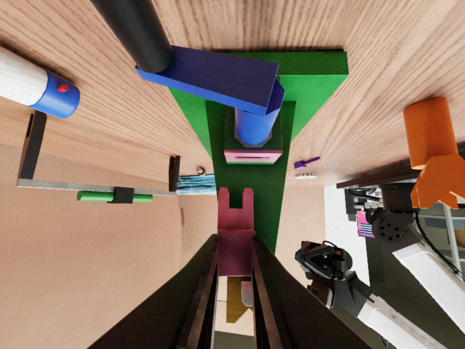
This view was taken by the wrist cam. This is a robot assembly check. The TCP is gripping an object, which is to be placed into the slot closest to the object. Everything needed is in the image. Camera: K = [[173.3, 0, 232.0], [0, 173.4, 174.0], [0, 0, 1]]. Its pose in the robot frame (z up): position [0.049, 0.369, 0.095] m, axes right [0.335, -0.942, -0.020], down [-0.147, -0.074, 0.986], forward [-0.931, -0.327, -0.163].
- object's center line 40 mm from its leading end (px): (234, 261)
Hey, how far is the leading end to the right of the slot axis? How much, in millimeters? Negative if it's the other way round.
-9
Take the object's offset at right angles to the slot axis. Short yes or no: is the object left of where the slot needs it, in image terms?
Yes
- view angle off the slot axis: 75.2°
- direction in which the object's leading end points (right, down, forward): [0.02, -0.98, 0.17]
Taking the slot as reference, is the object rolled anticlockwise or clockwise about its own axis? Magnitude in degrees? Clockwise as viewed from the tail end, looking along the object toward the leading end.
clockwise, 8.2°
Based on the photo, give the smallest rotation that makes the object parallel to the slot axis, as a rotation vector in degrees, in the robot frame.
[0, 0, 0]
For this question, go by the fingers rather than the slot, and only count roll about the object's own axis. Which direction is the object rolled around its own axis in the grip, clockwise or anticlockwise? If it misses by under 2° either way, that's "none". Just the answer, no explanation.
clockwise
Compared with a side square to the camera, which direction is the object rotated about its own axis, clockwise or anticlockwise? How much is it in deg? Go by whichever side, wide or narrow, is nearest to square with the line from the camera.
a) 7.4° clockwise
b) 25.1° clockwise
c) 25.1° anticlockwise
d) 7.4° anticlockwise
a
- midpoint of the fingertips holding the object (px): (235, 244)
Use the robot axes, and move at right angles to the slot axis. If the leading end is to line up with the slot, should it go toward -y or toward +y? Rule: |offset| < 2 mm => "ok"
-y
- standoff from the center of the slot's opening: 18 mm
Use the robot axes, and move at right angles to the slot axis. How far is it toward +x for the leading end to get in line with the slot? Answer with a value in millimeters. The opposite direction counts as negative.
+3
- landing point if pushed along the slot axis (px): (236, 157)
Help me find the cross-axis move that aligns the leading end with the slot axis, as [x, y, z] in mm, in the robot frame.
[2.6, -8.9, 0.0]
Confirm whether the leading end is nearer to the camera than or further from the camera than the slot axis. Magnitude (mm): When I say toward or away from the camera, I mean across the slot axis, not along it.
Hard to tell from this view: probably between 10 mm nearer and 1 mm further. A closer look or another angle would help.
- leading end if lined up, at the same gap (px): (251, 188)
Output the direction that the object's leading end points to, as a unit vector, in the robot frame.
[-0.01, 0.00, -1.00]
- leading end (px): (235, 188)
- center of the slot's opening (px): (251, 158)
